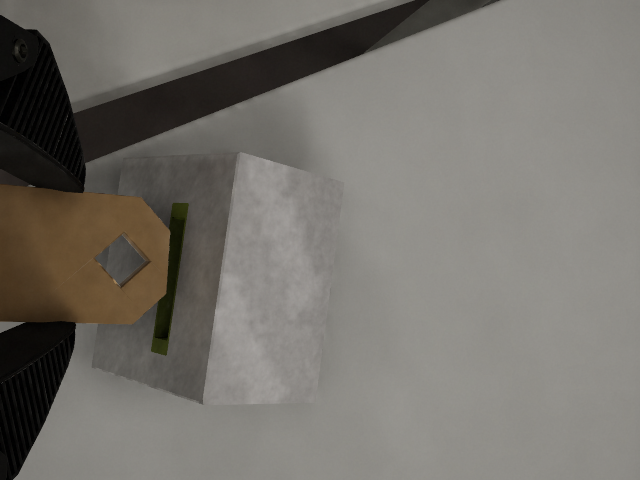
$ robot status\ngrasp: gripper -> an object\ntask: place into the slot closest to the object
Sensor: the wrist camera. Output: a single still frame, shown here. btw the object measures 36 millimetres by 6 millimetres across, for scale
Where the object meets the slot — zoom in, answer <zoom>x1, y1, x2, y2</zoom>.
<zoom>0, 90, 320, 410</zoom>
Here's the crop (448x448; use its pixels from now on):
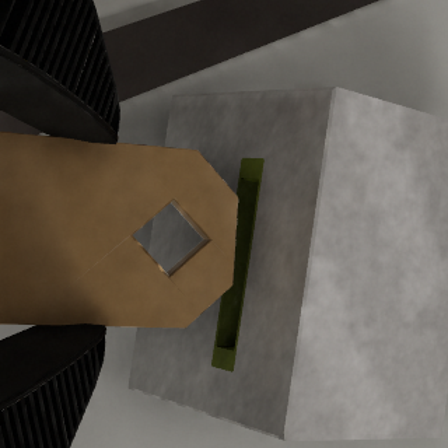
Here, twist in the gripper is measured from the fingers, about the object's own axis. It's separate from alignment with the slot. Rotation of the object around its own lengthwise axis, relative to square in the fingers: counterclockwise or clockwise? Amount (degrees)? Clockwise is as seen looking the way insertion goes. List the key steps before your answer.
Across its leading end, its midline runs from (229, 291) to (235, 190)
Square in the fingers, that would run from (228, 291) to (236, 190)
So it's rolled about 1° counterclockwise
Answer: counterclockwise, 1°
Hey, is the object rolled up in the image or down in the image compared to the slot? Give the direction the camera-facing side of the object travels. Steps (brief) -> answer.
Across its leading end, its midline runs from (229, 291) to (235, 190)
Matched to the slot, that would run from (228, 291) to (236, 190)
So it's rolled about 2° up in the image
Answer: up
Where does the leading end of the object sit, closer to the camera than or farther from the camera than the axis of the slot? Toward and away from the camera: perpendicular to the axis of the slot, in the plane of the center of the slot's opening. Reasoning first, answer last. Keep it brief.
Leading end at (232, 241), slot at (237, 262)
Gap along the axis ≈ 5.2 mm
Pushed straight in, it lands at (253, 244)
Its miss has a component of 12.6 px closer to the camera
Scale that way ≈ 2.77 px/mm
Offset = 12.6 / 2.77 = 4.5 mm
Answer: closer
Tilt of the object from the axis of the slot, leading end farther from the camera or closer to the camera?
closer
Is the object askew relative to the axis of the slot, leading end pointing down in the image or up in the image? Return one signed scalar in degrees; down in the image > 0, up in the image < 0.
-4
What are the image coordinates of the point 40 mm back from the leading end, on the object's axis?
(25, 229)
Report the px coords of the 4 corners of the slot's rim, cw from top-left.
(240, 177), (259, 178), (234, 351), (216, 346)
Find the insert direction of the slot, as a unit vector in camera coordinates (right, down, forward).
[0.68, 0.14, 0.72]
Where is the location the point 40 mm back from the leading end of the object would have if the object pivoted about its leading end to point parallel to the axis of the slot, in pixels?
(48, 215)
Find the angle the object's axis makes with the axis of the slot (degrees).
21°
